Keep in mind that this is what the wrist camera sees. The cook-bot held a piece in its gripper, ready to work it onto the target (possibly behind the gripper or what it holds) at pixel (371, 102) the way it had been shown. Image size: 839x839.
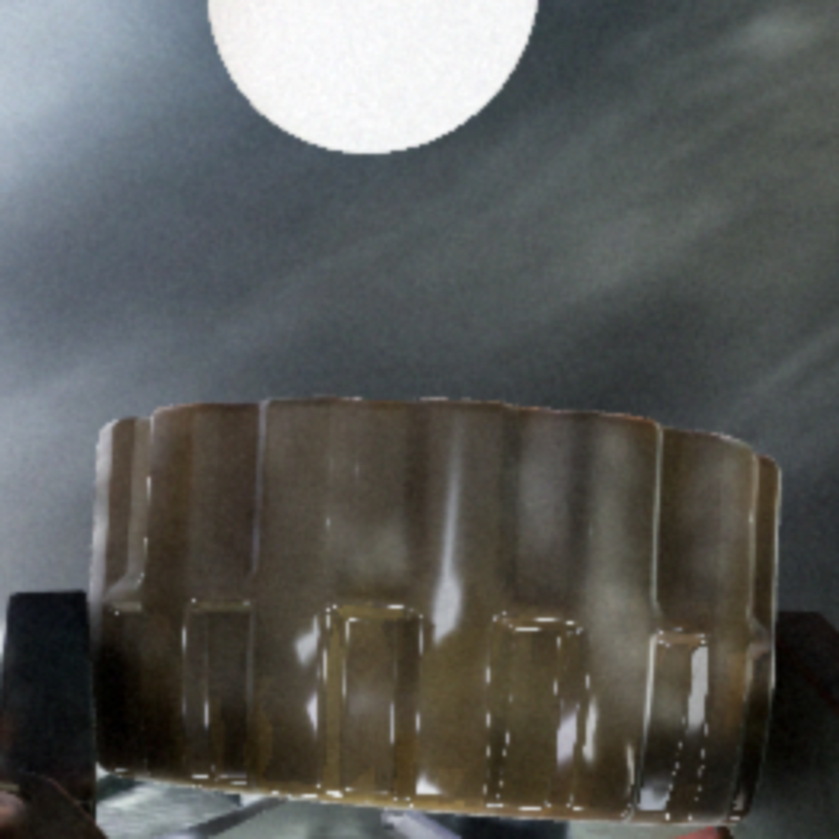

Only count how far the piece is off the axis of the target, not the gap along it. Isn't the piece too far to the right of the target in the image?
Yes

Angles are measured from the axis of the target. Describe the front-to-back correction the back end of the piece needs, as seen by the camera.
Leaning toward the camera

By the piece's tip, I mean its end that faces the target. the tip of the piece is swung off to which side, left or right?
right

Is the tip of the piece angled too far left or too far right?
Too far right
